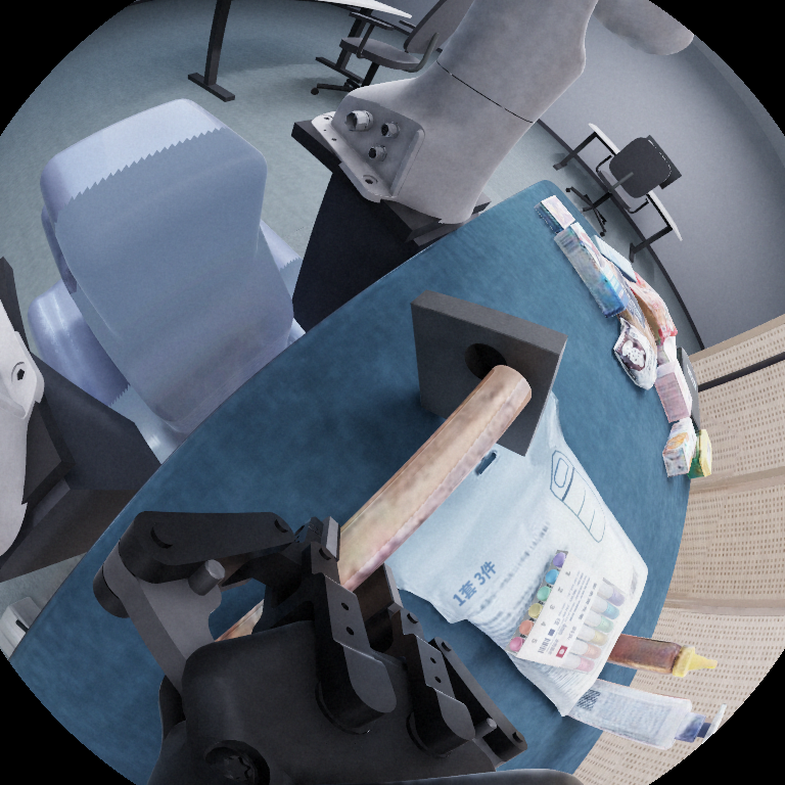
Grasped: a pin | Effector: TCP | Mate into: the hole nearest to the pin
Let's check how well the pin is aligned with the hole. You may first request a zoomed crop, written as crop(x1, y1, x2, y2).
crop(420, 300, 630, 510)
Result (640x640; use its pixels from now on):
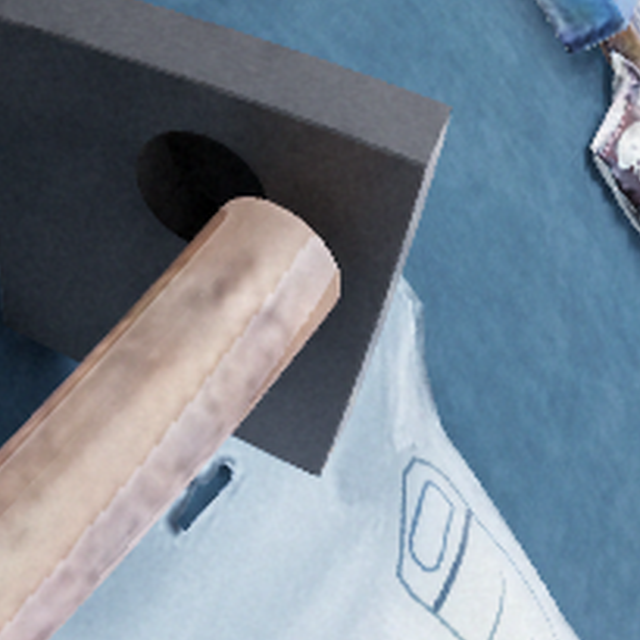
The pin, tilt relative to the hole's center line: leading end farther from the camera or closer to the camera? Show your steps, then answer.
If it were straight, the pin would be seen about 47° from end-on
It's seen about 62° from end-on
Its back end leans 62 - 47 = 15° farther from the camera, so its leading end points closer to the camera
Answer: closer
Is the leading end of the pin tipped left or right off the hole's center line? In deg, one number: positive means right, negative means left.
6
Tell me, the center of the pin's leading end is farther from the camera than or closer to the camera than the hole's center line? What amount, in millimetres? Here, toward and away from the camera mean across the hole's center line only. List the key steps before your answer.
Leading end at (285, 246), hole at (200, 193)
Gap along the axis ≈ 6.4 mm
Pushed straight in, it lands at (299, 223)
Its miss has a component of 30.8 px closer to the camera
Scale that way ≈ 3.88 px/mm
Offset = 30.8 / 3.88 = 7.9 mm
Answer: closer, 7.9 mm
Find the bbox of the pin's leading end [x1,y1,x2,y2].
[228, 192, 345, 298]
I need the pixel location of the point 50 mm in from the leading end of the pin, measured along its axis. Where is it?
(96, 466)
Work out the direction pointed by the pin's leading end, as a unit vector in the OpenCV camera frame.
[0.70, -0.69, 0.21]
